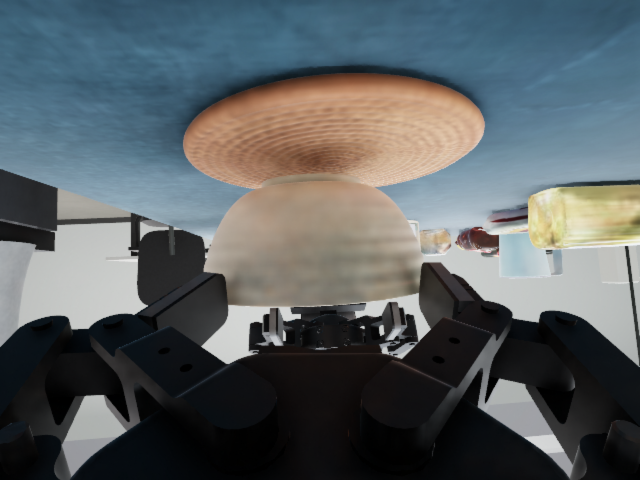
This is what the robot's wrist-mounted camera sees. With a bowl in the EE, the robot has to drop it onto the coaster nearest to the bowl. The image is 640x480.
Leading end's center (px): (311, 182)
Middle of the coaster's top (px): (332, 163)
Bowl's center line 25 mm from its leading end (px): (313, 228)
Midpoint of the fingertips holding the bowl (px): (320, 277)
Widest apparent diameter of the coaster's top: 294 px
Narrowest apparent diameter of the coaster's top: 97 px
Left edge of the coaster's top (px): (196, 170)
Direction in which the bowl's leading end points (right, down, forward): [-0.05, -1.00, 0.00]

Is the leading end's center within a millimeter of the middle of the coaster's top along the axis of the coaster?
No
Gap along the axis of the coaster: 11.6 mm

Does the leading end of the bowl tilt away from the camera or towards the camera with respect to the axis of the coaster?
Towards

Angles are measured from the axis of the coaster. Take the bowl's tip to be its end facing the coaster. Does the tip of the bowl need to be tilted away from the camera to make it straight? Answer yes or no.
yes

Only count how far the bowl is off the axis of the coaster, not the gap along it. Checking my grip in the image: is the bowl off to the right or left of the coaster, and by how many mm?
Left, 12.2 mm

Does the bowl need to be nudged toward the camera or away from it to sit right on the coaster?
Away from it

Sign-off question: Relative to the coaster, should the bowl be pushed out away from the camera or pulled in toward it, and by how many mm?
Out away from the camera, 5.0 mm
